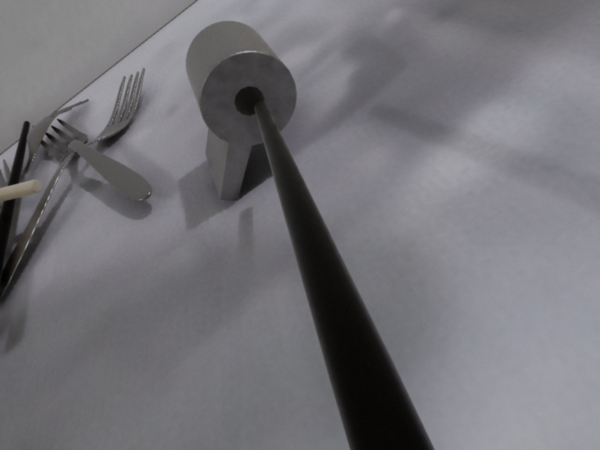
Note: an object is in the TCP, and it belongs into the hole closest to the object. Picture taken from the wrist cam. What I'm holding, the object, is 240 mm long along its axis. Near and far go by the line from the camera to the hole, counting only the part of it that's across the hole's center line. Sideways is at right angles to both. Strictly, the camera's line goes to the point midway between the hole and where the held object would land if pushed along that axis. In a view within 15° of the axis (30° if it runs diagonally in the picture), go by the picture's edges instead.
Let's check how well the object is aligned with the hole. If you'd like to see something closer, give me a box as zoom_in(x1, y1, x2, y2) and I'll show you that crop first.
zoom_in(200, 70, 300, 170)
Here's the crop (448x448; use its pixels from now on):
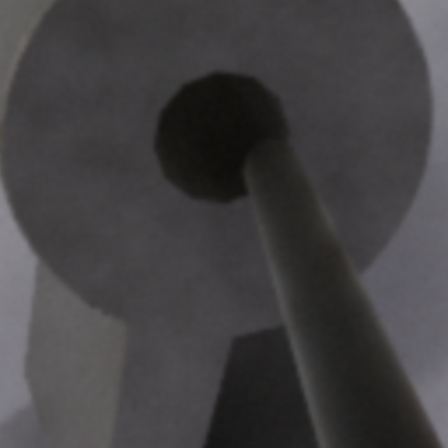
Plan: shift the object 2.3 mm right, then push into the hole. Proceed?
Not yet. That move goes the wrong way. Swing the object's tail end 2 deg right and 13 deg to the far side, pivoting on its leading end. Move the object 2.3 mm left. Then push it straight in.
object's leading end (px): (272, 166)
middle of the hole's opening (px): (222, 138)
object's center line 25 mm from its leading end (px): (301, 243)
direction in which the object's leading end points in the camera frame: [-0.14, -0.40, 0.90]
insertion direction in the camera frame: [-0.29, -0.55, 0.78]
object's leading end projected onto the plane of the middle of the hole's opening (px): (244, 120)
